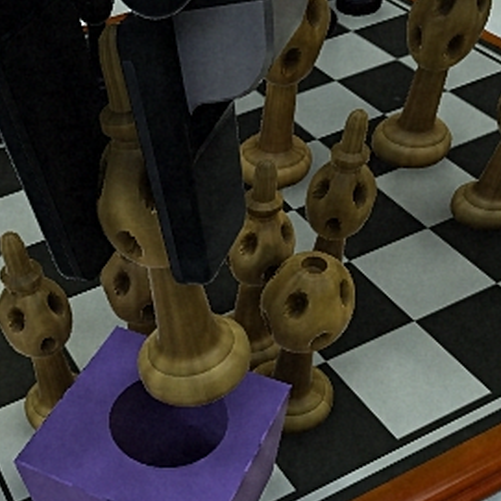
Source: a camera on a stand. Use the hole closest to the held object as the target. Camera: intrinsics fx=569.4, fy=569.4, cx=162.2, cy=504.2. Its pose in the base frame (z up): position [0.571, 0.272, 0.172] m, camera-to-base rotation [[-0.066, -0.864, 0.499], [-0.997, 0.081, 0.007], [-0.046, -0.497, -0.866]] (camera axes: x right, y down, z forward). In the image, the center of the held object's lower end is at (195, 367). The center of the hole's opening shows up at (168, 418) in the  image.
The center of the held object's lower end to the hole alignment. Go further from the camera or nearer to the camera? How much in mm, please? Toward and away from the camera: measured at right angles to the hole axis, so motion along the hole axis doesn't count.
7.6 mm nearer

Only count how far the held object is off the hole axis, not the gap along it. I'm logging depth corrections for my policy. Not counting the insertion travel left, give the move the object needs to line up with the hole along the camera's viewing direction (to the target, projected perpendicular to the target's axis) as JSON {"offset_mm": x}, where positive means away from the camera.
{"offset_mm": -7.6}

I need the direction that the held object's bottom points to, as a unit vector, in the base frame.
[-0.07, -0.18, -0.98]

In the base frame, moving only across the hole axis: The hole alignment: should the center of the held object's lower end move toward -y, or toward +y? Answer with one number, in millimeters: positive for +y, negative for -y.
7.6

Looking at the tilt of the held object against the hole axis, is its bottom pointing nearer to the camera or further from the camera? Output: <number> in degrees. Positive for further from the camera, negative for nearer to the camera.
-3.6

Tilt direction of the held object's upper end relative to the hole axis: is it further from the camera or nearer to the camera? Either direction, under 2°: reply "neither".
further

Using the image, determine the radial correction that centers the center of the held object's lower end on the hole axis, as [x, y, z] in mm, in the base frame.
[-7.2, 7.6, 0.0]

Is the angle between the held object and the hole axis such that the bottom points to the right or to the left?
right

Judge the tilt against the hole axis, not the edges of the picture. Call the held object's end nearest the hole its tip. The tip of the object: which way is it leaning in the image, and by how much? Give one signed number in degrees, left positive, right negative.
-10.3°

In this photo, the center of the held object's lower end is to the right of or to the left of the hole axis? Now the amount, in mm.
7.2 mm right

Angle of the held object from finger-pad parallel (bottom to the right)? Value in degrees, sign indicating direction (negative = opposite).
-0.6

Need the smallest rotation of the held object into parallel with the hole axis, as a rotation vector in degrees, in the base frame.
[10, -4, 0]

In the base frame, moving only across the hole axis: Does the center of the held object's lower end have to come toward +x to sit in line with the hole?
no

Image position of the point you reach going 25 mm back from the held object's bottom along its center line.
(174, 279)

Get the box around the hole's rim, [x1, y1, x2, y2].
[108, 373, 227, 467]

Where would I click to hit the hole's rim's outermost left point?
(108, 419)

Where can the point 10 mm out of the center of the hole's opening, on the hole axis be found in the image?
(166, 391)

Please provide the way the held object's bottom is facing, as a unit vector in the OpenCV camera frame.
[0.22, 0.54, 0.81]

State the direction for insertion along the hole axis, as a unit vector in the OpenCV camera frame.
[0.05, 0.50, 0.87]

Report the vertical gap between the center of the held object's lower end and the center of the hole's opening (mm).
9.7

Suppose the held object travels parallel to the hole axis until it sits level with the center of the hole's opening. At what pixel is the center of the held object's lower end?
(195, 393)

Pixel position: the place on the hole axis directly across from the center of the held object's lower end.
(166, 392)

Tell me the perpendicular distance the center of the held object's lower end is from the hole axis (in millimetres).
10.4
